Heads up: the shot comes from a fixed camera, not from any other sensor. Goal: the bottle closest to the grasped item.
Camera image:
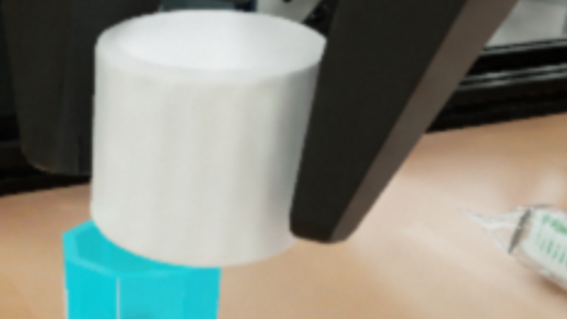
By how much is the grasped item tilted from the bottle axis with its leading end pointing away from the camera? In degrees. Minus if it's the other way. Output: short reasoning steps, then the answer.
If it were straight, the grasped item would be seen about 68° from end-on
It's seen about 63° from end-on
Its rear end leans 68 - 63 = 5° closer to the camera, so its leading end points farther from the camera
Final answer: 5
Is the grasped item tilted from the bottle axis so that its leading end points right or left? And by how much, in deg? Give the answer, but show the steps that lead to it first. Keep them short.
Leading end at (198, 212)
10 mm back along its center line: (205, 122)
If it were straight, that would be at (203, 119)
The difference has a component of 1.8 px right
At about 10.06 px/mm, that's 1.8 / 10.06 = 0.2 mm
Its rear end leans asin(0.2 / 10) = 1° that way, so its leading end points left
Final answer: Left, 1 degree
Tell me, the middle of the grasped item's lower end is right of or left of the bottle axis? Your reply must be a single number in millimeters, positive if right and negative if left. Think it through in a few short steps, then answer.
Leading end at (198, 212), bottle at (139, 242)
Gap along the axis ≈ 3.7 mm
Pushed straight on, it lands at (196, 243)
Its miss has a component of 56.4 px right
Scale that way ≈ 9.15 px/mm
Offset = 56.4 / 9.15 = 6.2 mm
Final answer: 6.2
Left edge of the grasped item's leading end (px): (90, 208)
